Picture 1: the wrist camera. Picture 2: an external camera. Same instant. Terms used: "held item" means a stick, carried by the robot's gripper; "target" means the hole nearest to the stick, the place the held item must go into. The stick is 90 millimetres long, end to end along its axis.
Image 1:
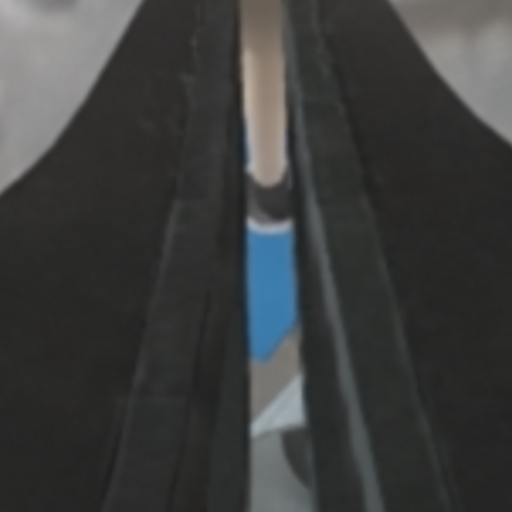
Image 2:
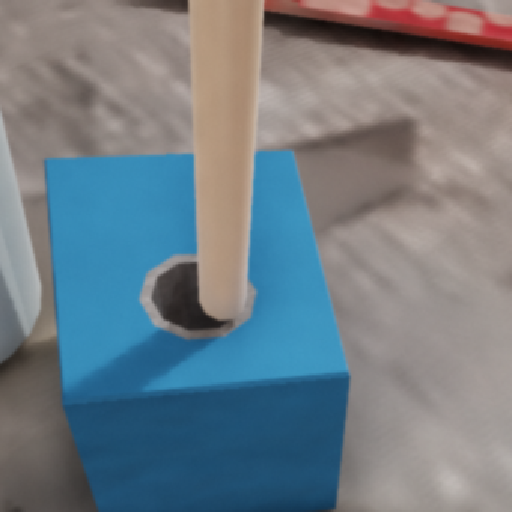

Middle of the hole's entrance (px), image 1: (270, 194)
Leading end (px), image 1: (268, 171)
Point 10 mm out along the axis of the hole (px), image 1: (262, 195)
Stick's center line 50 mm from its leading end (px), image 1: (264, 79)
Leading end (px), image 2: (222, 302)
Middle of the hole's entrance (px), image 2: (198, 295)
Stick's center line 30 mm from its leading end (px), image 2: (225, 96)
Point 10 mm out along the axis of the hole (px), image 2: (190, 223)
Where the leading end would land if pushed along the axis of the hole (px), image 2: (223, 313)
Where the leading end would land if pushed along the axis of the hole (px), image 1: (269, 171)

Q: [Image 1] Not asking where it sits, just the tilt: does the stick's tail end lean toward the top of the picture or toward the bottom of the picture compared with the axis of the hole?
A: Up

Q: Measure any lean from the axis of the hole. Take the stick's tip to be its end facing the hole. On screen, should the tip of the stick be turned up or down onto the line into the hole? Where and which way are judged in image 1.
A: up

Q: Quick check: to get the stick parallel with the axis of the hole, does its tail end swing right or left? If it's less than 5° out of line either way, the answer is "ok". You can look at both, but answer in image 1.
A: Left

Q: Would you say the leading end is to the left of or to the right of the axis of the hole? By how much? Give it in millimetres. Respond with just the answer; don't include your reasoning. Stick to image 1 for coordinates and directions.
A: Left, 0.2 mm

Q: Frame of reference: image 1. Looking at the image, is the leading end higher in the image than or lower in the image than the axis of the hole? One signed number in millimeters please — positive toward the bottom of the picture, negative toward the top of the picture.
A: -3.7

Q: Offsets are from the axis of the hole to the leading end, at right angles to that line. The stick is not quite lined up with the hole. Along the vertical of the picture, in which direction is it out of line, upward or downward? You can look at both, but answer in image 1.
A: Upward
